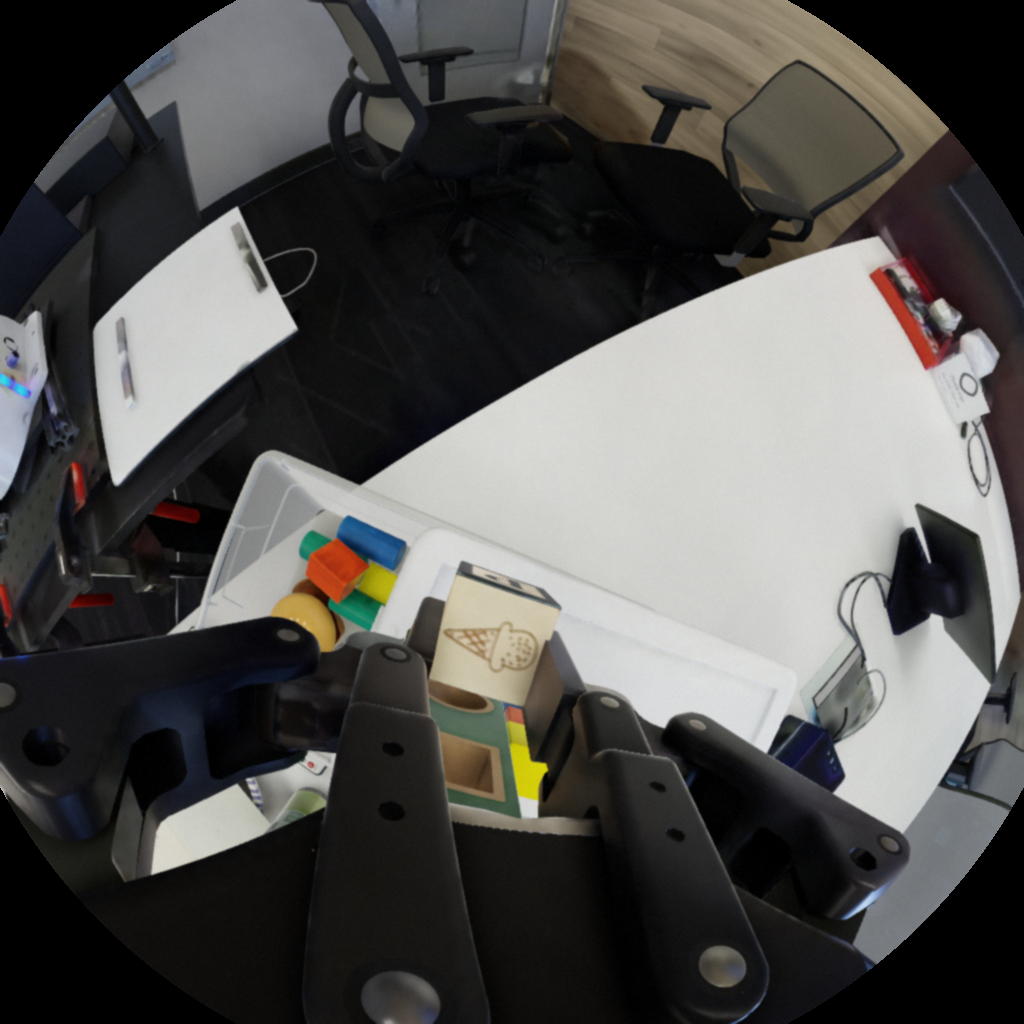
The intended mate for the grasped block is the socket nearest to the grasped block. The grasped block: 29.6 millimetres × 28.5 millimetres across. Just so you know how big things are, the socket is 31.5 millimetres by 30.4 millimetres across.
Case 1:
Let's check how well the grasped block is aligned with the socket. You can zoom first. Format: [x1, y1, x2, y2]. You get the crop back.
[250, 520, 590, 860]
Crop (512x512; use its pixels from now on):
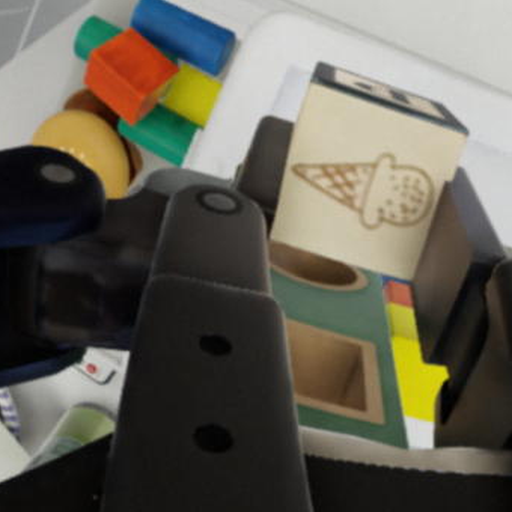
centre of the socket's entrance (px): (291, 355)
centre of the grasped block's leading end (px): (335, 233)
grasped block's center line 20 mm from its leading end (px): (368, 144)
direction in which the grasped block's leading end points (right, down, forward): [-0.34, 0.94, -0.05]
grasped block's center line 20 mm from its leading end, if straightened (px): (366, 141)
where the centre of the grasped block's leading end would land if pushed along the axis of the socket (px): (296, 350)

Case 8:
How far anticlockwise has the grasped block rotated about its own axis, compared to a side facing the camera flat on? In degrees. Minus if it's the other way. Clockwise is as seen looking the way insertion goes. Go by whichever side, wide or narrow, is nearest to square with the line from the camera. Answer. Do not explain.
6.9

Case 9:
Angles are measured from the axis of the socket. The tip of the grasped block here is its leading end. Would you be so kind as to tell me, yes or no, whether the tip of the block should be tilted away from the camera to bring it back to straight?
No

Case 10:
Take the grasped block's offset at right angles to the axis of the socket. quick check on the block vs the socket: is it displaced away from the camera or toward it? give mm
away from the camera, 2.8 mm
